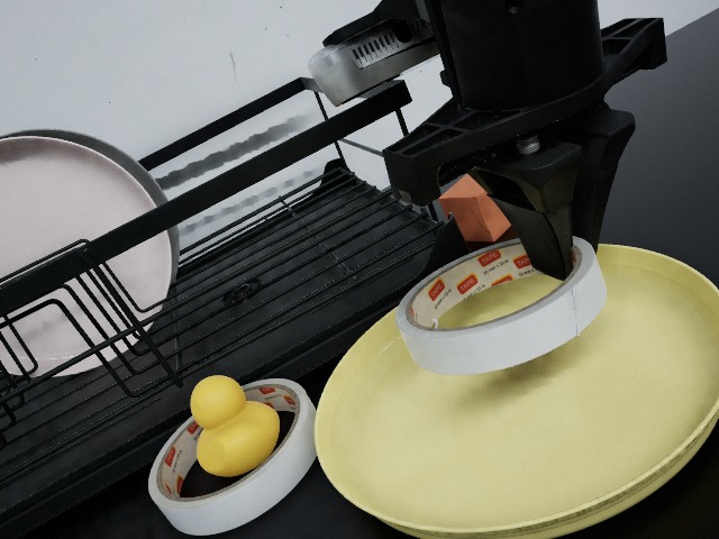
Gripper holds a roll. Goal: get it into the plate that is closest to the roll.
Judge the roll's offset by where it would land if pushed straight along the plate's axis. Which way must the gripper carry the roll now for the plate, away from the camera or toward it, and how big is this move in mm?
Toward the camera, 12.6 mm.
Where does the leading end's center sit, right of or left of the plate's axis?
right
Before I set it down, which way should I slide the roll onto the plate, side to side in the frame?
Left
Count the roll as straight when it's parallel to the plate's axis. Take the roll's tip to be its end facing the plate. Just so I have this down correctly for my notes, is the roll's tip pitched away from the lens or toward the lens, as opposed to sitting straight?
Toward
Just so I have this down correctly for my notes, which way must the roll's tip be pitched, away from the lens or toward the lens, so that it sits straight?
Away
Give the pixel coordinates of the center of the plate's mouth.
(501, 355)
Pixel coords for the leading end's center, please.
(504, 317)
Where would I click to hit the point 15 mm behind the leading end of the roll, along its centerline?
(493, 288)
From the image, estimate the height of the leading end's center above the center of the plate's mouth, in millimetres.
10.3
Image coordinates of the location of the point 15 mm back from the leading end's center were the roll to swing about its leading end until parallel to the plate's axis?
(494, 290)
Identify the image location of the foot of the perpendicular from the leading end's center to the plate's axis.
(493, 337)
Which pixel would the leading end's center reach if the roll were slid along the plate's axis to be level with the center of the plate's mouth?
(511, 334)
